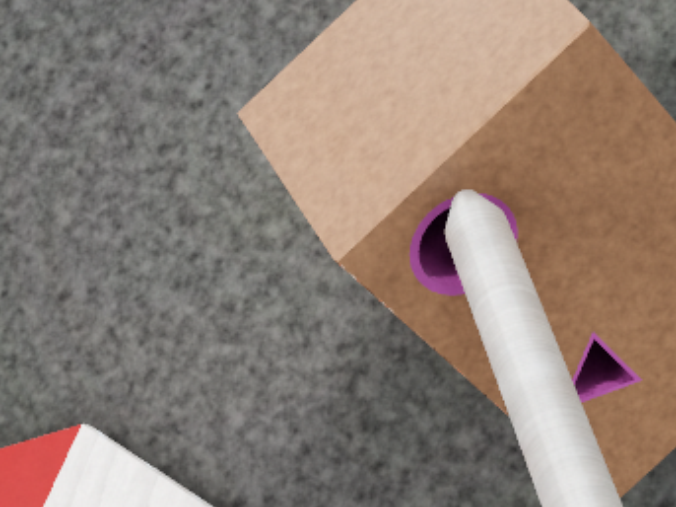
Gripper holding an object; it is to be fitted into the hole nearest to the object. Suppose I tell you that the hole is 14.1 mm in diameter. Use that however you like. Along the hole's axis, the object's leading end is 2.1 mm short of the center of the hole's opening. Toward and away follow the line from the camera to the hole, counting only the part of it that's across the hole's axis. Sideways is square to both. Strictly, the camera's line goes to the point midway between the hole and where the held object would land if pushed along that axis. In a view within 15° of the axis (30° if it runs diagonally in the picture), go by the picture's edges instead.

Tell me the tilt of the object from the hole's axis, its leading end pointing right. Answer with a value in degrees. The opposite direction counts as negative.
11
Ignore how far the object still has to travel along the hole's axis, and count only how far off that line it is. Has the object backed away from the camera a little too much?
No
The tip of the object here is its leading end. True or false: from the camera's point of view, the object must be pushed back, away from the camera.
True
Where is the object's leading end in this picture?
(465, 200)
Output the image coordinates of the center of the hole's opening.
(464, 244)
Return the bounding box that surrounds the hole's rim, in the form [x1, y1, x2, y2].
[418, 201, 508, 286]
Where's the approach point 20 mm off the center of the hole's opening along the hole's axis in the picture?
(517, 313)
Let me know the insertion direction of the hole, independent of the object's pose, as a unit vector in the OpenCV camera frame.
[-0.40, -0.50, 0.76]
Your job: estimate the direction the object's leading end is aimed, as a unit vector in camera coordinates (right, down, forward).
[-0.25, -0.61, 0.75]
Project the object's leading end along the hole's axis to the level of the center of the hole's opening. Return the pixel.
(459, 193)
